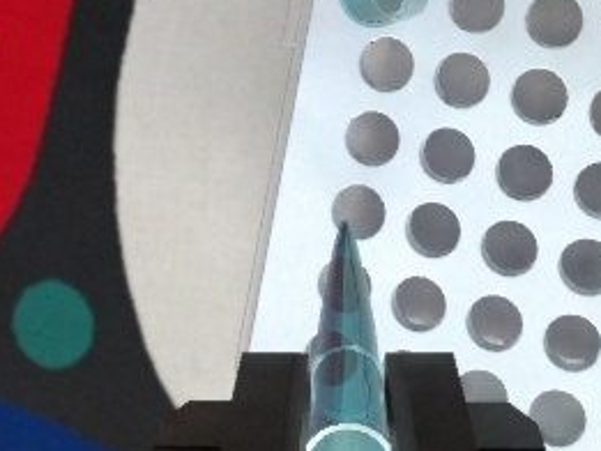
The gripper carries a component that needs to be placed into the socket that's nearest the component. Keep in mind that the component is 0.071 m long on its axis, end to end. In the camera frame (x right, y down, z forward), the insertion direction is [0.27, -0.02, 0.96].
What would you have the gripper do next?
Tilt the component's rear end 12° left and 8° up in the image, pivoting on its leading end. Shift the component 0.0017 m right and 0.0017 m up in the image. Then guide it straight in.
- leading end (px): x=345, y=225
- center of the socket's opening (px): x=358, y=212
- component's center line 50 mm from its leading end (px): x=347, y=374
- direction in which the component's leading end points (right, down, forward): [0.06, -0.16, 0.99]
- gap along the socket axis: 0.0009 m
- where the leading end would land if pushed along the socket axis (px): x=346, y=223
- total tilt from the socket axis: 15°
